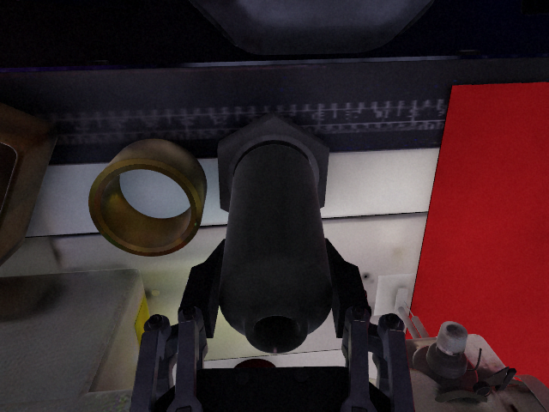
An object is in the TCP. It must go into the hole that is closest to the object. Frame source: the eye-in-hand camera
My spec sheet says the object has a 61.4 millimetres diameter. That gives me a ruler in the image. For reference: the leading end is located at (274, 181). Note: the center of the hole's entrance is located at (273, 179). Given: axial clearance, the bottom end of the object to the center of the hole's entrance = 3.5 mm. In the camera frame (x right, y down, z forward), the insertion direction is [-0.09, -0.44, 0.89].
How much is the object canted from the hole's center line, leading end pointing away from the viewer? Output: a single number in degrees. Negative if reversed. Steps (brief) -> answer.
If it were straight, the object would be seen about 23° from end-on
It's seen about 26° from end-on
Its back end leans 26 - 23 = 3° away from the viewer, so its leading end points toward the viewer
So: -3

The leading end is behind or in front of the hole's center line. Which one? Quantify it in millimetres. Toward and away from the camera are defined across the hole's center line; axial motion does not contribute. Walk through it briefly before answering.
Leading end at (274, 181), hole at (273, 179)
Gap along the axis ≈ 3.5 mm
Pushed straight in, it lands at (273, 180)
Its miss has a component of 0.6 px away from the viewer
Scale that way ≈ 1.2 px/mm
Offset = 0.6 / 1.2 = 0.5 mm
So: behind, 0.5 mm

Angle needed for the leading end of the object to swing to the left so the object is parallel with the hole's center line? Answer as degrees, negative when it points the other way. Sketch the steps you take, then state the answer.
Leading end at (274, 181)
50 mm back along its center line: (274, 216)
If it were straight, that would be at (280, 211)
The difference has a component of 7.0 px to the left
At about 1.56 px/mm, that's 7.0 / 1.56 = 4.5 mm
Its back end leans asin(4.5 / 50) = 5° that way, so its leading end points to the right
So: +5
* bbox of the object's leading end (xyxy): [234, 143, 314, 216]
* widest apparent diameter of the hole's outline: 81 px
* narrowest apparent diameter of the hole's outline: 75 px
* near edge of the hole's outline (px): (264, 140)
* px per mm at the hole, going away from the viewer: 1.2
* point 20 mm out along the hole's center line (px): (275, 190)
